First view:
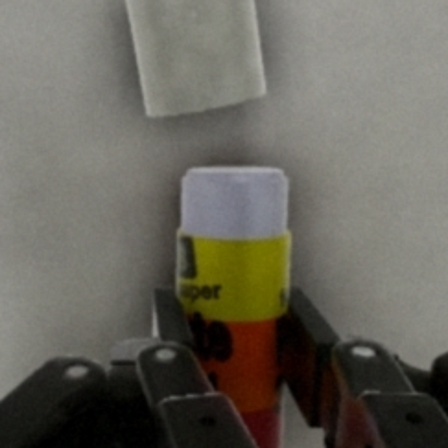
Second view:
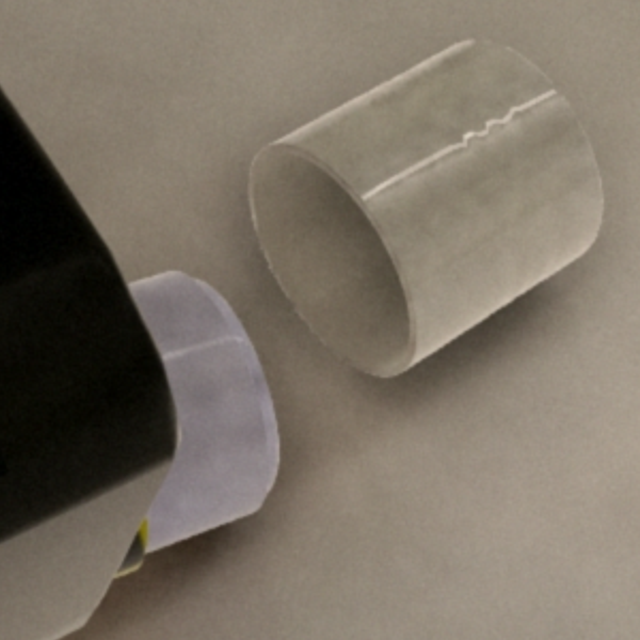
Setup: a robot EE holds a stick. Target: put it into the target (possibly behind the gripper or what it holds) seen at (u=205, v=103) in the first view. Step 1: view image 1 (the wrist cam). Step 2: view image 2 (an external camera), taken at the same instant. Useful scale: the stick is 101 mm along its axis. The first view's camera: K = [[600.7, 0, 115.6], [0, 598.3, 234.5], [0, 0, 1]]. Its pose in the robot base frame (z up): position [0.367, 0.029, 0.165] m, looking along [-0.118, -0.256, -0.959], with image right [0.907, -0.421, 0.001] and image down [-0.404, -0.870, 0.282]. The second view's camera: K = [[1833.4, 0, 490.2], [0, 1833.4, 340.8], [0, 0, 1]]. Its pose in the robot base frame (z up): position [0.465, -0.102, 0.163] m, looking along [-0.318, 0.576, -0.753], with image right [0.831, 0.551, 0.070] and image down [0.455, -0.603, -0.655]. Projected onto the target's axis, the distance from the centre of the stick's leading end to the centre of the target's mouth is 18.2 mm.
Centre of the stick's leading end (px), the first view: (234, 169)
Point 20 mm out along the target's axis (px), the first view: (217, 182)
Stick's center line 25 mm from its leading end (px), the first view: (232, 263)
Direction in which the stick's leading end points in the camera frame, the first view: [-0.01, -0.98, -0.18]
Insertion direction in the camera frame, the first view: [-0.20, -0.94, -0.28]
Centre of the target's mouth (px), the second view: (329, 263)
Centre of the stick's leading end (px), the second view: (227, 386)
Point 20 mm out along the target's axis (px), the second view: (182, 350)
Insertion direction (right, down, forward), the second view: [0.73, -0.48, 0.49]
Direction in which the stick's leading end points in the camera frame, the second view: [0.83, -0.30, 0.47]
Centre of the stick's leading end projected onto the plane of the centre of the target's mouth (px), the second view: (358, 305)
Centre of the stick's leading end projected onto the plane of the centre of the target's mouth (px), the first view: (223, 98)

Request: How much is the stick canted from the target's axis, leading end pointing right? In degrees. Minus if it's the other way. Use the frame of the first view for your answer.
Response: 10

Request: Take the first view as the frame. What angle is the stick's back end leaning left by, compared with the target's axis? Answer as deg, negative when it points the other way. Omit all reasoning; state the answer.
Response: 10

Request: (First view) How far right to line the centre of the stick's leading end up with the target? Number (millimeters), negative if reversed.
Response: -4.6

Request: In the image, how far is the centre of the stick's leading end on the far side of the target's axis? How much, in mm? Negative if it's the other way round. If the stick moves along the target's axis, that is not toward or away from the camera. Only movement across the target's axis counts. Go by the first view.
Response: 3.4

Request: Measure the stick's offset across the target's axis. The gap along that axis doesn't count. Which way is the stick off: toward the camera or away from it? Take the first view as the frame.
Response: Away from the camera, 3.4 mm.

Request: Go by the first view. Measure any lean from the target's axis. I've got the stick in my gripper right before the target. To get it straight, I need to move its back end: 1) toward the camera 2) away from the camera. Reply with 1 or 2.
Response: 2

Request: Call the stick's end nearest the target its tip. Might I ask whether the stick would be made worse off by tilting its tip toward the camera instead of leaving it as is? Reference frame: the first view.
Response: No

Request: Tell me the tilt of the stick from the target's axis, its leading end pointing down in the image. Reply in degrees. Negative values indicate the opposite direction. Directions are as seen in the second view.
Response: 12
